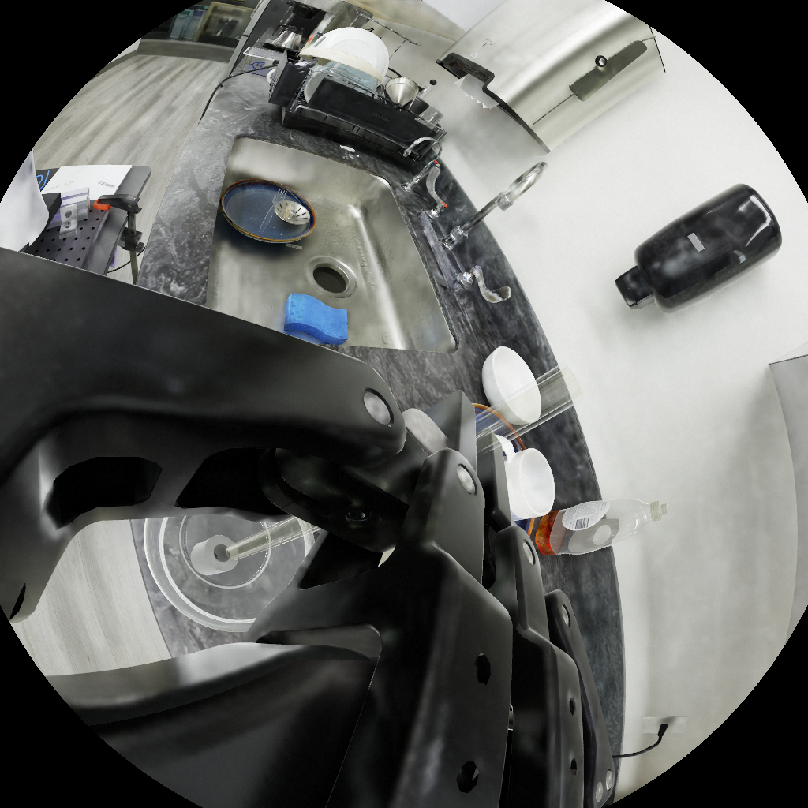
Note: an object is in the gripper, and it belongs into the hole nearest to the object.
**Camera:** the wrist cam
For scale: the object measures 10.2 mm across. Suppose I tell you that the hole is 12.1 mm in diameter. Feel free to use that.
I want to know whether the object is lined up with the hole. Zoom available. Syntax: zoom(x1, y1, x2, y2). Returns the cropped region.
zoom(180, 500, 280, 600)
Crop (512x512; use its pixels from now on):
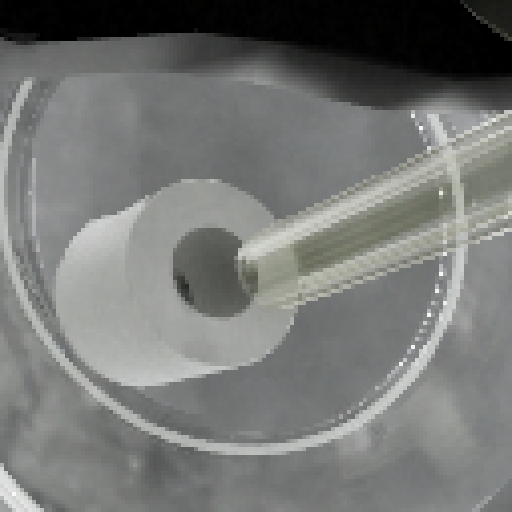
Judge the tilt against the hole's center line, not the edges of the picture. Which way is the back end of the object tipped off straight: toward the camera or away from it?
The back end is tipped toward the camera.
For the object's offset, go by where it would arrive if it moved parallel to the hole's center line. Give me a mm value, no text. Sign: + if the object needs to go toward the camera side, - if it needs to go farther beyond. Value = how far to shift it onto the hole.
7.4
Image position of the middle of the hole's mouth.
(215, 272)
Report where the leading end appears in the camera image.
(272, 270)
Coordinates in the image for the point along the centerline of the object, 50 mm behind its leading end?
(422, 208)
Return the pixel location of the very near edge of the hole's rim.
(176, 286)
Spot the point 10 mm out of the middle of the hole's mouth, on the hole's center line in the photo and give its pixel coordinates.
(240, 262)
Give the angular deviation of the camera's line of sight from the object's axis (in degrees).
21 degrees
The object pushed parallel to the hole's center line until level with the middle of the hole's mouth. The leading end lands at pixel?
(269, 271)
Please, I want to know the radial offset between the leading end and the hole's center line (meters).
0.0078 m
